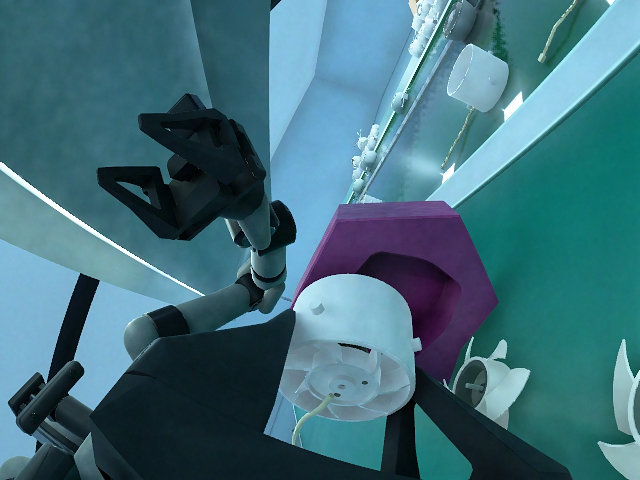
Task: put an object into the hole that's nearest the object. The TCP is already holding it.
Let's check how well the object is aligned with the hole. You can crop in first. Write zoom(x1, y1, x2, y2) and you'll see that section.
zoom(180, 100, 560, 480)
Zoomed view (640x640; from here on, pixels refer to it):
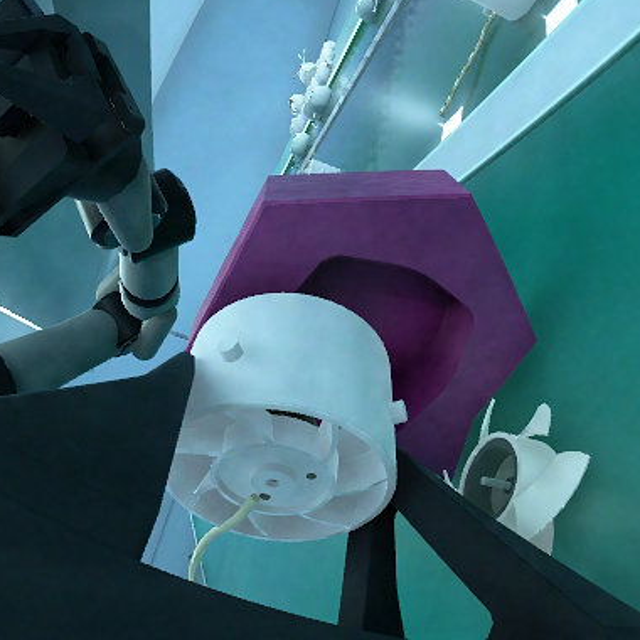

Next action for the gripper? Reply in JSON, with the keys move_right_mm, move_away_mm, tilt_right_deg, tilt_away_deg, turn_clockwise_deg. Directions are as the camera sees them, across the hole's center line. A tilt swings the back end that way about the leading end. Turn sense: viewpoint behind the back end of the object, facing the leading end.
{"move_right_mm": 20.0, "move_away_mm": 0.5, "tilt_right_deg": 6, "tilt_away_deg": -7, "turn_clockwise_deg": 0}

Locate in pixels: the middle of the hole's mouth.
x=366, y=354

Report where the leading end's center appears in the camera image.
x=289, y=375

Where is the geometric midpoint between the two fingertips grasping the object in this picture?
x=281, y=422

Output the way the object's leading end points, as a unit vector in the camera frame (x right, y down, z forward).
[0.18, -0.47, 0.87]

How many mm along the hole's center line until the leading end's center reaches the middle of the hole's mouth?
6.4 mm

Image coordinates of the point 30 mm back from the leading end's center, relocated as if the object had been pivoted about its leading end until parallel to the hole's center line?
x=286, y=460

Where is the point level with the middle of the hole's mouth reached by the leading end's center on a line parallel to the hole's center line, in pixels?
x=289, y=361

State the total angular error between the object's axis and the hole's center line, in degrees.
9°
